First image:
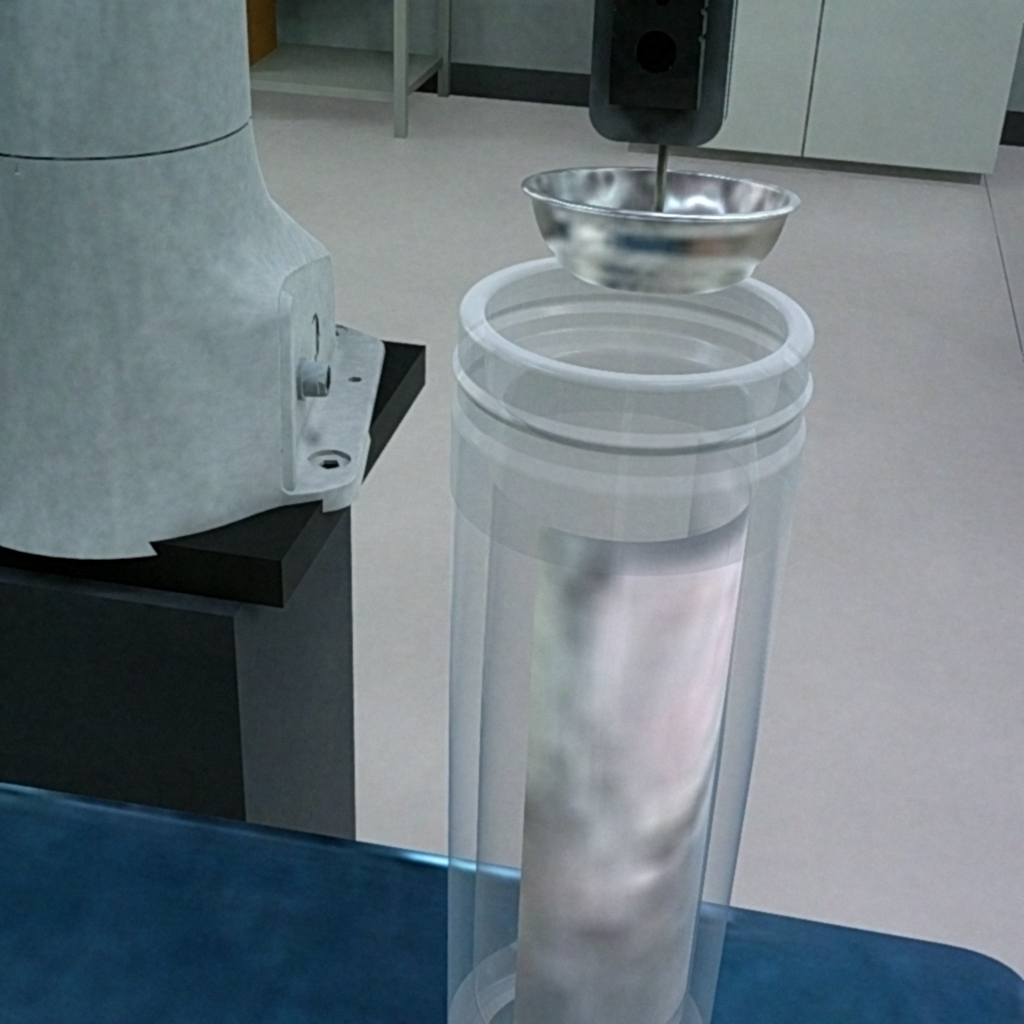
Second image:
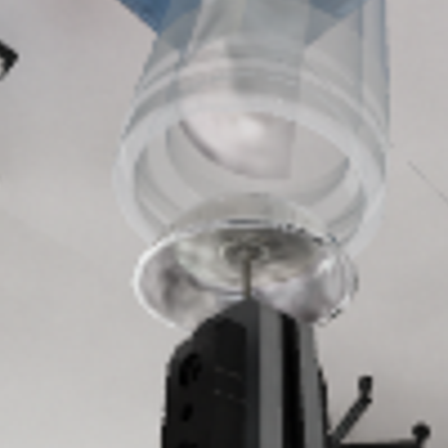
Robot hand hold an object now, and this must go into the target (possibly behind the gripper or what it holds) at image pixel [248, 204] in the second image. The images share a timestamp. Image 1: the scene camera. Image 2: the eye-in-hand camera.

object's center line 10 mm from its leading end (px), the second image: (246, 271)
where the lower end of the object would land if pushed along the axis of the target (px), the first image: (650, 307)
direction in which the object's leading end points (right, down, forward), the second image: [-0.04, -0.81, 0.58]
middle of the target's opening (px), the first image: (636, 311)
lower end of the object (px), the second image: (246, 233)
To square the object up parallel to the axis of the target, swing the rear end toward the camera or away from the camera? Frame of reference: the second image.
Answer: toward
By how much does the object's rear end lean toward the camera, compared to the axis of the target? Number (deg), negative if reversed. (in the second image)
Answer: -4
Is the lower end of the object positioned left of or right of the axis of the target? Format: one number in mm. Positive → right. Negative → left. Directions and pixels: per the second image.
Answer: 1
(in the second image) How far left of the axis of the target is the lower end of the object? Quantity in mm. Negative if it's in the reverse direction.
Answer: -1
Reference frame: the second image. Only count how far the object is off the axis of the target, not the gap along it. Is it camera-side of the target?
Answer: No.
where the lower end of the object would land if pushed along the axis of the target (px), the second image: (249, 214)
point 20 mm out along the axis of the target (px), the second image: (238, 274)
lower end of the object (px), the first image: (653, 275)
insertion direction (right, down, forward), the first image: [-0.04, 0.87, 0.49]
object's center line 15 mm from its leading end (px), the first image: (660, 188)
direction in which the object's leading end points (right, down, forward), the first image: [-0.05, 0.93, 0.37]
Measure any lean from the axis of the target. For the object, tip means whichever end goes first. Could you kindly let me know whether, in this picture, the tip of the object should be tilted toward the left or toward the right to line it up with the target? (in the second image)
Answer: The tip should be tilted toward the right.
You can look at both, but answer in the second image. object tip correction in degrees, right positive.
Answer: 6
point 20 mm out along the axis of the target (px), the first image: (645, 199)
